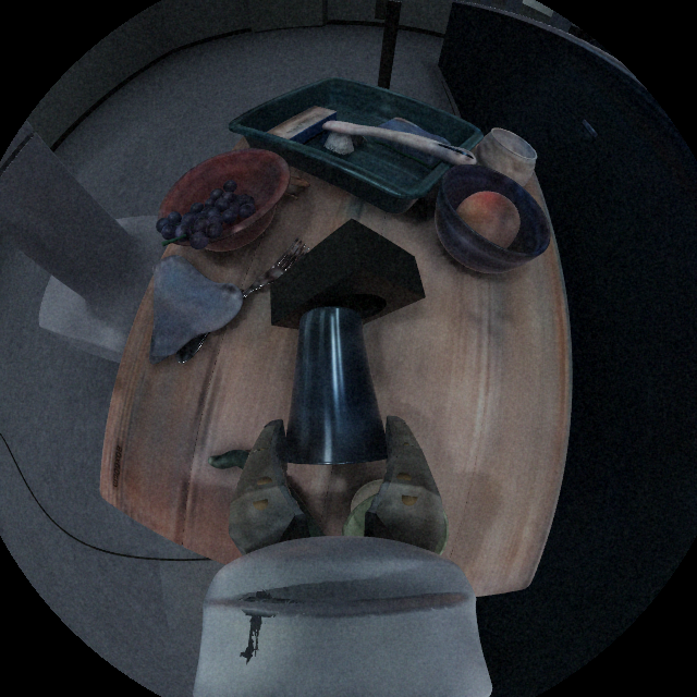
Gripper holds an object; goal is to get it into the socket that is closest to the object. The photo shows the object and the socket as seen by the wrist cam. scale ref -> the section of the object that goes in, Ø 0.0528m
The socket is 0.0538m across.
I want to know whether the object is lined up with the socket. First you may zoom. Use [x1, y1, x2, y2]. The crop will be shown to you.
[150, 200, 450, 500]
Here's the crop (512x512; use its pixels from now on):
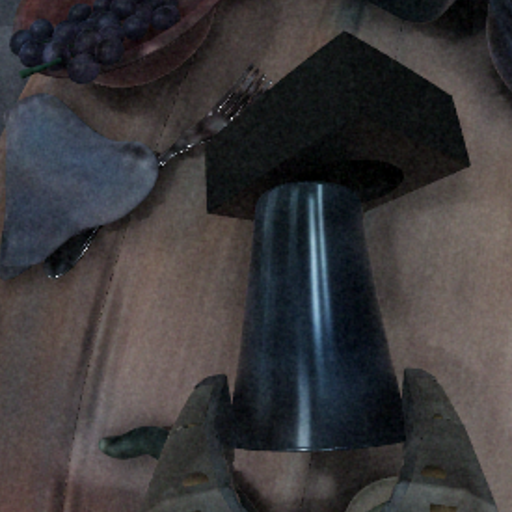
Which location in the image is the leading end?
(308, 202)
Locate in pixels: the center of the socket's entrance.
(347, 185)
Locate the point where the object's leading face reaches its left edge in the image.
(258, 205)
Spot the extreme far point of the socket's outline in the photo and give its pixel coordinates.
(347, 205)
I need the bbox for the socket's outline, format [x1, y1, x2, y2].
[291, 159, 403, 206]
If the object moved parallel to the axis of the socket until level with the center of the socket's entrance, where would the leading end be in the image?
(306, 189)
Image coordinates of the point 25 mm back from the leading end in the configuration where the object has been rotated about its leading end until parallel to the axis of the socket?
(314, 254)
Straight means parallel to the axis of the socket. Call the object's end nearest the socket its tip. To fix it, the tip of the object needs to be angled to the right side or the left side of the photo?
It needs to be angled to the left side.
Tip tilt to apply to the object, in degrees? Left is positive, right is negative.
+5°
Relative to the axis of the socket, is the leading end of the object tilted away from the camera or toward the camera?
away
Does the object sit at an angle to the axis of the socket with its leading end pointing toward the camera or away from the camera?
away
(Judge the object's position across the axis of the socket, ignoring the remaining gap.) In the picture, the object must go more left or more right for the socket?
More right
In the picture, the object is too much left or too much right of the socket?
Too much left
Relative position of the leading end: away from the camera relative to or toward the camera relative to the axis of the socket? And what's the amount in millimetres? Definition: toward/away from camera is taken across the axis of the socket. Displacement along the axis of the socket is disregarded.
Can't tell exactly from this view: probably between 11.0 mm toward and 1.0 mm toward. A closer look or another angle would help.
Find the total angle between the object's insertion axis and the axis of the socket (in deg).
6
